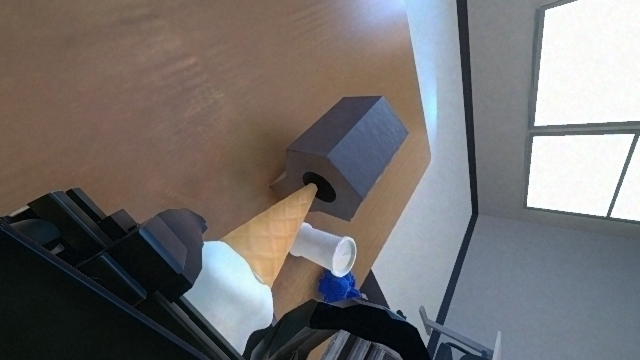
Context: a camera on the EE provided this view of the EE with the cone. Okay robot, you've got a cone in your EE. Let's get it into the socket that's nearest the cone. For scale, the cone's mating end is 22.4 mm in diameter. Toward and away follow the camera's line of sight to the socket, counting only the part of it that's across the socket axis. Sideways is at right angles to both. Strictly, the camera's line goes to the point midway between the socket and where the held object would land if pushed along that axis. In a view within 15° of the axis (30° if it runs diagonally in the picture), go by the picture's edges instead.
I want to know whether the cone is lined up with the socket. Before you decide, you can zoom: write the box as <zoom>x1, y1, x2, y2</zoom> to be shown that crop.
<zoom>170, 140, 390, 360</zoom>
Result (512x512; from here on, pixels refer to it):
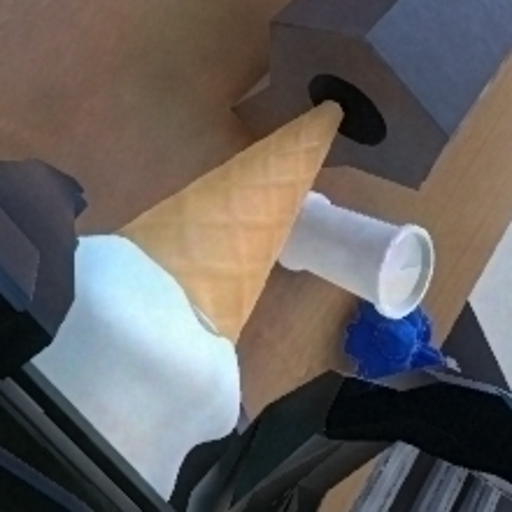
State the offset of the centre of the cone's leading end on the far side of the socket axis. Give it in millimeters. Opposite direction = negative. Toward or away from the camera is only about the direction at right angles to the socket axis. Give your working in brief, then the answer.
Leading end at (336, 106), socket at (346, 111)
Gap along the axis ≈ 3.7 mm
Pushed straight in, it lands at (346, 95)
Its miss has a component of 11.2 px towards the camera
Scale that way ≈ 2.06 px/mm
Offset = 11.2 / 2.06 = 5.4 mm
So: -5.4
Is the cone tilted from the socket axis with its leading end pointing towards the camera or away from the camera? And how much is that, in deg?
away, 5°
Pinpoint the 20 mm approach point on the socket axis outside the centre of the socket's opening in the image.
(295, 170)
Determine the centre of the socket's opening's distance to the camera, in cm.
13.1 cm
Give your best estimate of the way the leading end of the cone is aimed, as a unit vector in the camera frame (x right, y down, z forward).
[0.54, -0.61, 0.58]
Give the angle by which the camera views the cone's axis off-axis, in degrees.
57°
